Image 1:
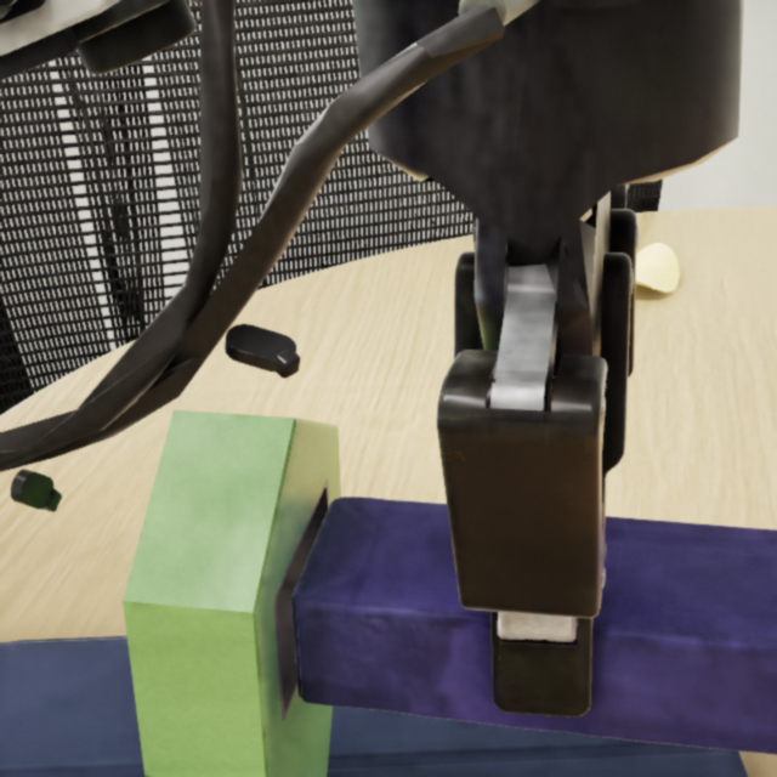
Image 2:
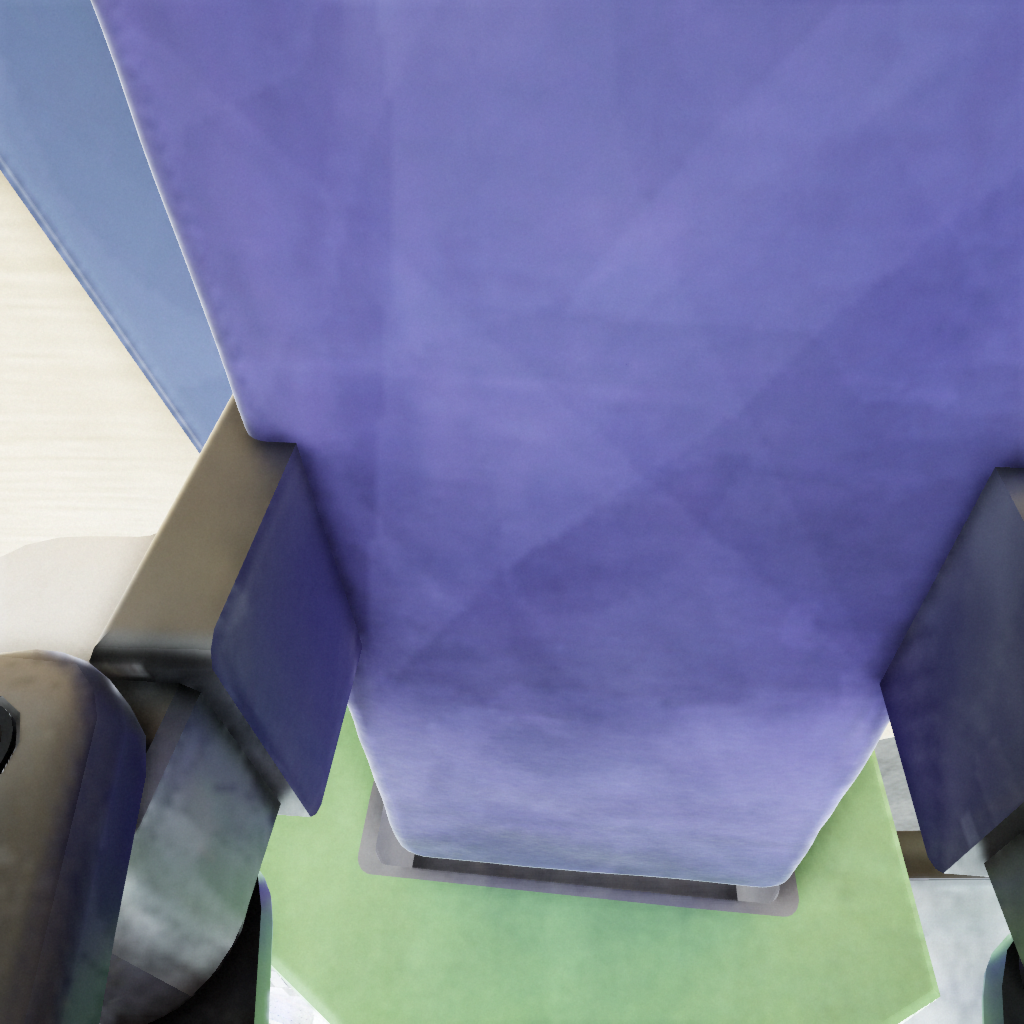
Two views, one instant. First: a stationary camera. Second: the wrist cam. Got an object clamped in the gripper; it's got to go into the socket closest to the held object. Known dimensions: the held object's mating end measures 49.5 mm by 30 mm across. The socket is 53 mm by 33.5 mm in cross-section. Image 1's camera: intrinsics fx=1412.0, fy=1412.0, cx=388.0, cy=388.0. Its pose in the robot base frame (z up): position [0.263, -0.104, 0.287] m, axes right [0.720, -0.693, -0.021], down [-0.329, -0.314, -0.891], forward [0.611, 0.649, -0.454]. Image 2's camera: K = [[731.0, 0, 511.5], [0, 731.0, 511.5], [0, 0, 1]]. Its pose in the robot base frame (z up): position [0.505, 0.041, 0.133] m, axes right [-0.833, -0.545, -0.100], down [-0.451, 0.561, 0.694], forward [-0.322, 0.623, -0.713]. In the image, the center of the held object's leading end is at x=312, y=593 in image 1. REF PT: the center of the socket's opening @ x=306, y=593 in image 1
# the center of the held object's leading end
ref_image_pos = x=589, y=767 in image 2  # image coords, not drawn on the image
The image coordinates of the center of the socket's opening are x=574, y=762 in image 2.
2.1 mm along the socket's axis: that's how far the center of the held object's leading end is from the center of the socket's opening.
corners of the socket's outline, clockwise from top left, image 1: x=326, y=482, x=331, y=589, x=284, y=716, x=276, y=599
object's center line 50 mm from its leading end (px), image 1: x=514, y=612
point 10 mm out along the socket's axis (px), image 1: x=345, y=597
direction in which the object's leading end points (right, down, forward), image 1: [-0.98, -0.07, 0.18]
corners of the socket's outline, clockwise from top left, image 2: x=418, y=654, x=748, y=675, x=782, y=905, x=368, y=866
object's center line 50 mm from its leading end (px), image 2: x=609, y=513
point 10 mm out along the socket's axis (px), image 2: x=575, y=727
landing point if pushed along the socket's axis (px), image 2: x=589, y=774
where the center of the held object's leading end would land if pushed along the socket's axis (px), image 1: x=304, y=593

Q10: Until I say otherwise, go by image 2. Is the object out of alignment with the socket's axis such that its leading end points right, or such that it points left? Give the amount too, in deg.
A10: left, 1 deg

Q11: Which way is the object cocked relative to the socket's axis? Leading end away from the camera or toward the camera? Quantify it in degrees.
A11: 0 deg

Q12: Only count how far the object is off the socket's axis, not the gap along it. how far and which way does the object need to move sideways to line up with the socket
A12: 2.1 mm left

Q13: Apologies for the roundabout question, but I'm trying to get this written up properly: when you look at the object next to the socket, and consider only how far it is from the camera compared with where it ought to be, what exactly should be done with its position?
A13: Move it farther from the camera

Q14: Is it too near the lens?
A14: Yes

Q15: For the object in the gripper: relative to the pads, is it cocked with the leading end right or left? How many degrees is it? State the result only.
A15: 0 deg

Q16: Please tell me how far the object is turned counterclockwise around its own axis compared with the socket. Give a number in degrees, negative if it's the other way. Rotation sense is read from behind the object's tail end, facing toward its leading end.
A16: 0

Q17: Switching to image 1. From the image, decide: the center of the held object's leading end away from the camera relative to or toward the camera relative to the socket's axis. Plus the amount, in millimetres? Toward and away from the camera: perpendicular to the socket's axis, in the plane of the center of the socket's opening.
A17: toward, 2.7 mm
